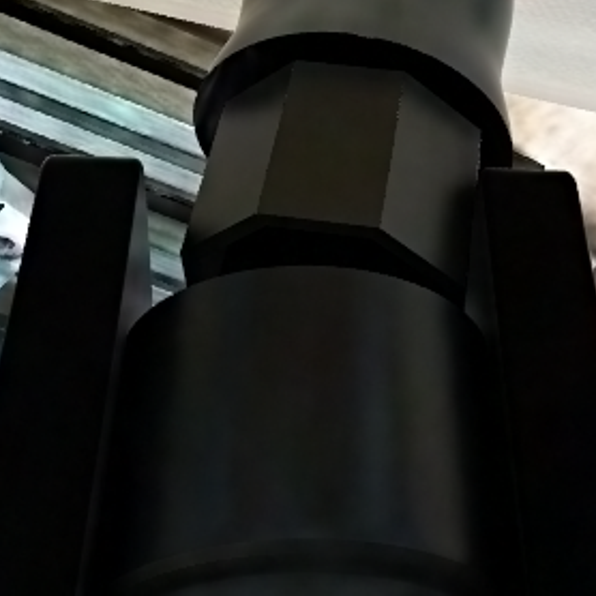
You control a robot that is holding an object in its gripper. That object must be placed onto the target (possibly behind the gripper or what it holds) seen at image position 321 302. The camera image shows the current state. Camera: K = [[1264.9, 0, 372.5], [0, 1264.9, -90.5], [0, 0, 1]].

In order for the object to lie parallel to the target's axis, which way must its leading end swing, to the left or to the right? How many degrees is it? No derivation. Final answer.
right, 10 degrees
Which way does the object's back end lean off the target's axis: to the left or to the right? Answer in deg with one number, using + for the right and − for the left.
10
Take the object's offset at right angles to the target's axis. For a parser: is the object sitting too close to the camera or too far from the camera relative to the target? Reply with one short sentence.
It is too far from the camera.
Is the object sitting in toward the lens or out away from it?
out
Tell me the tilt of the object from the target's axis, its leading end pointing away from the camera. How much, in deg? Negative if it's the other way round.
1
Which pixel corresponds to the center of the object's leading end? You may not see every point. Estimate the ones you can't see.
x=307, y=368
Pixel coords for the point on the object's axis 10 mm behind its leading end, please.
x=304, y=509
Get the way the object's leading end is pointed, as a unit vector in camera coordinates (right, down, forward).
[-0.02, -0.66, 0.75]
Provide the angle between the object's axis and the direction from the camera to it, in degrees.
62 degrees
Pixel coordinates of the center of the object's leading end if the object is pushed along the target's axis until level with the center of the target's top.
x=317, y=318
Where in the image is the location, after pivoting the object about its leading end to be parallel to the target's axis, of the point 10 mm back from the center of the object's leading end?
x=279, y=508
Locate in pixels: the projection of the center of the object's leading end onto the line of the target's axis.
x=311, y=353
